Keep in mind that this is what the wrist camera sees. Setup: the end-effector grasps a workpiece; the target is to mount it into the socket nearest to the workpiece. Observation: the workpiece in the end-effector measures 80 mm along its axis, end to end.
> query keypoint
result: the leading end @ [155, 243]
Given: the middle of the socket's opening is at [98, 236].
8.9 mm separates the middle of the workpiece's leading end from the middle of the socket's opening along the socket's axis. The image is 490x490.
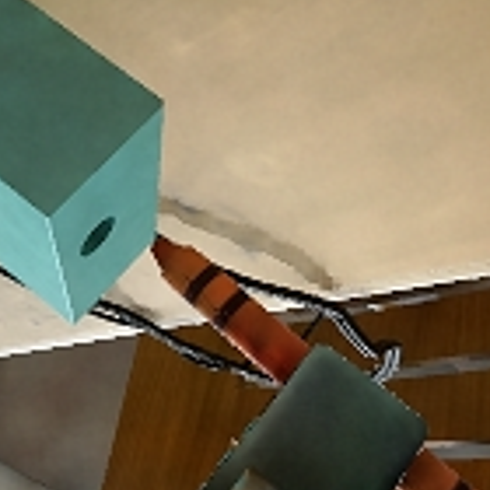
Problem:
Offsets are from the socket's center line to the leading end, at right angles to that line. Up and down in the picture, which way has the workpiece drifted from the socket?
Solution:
Up
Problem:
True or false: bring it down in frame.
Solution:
True
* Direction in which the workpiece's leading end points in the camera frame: [-0.73, -0.64, 0.23]
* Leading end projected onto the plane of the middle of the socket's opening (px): [117, 213]
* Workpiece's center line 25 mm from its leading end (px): [263, 338]
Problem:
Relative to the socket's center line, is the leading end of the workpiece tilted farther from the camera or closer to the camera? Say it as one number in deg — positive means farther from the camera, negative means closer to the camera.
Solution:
2.2
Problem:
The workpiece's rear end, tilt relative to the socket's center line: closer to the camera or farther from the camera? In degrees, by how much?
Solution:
2.2° closer
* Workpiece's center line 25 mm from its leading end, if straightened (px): [268, 332]
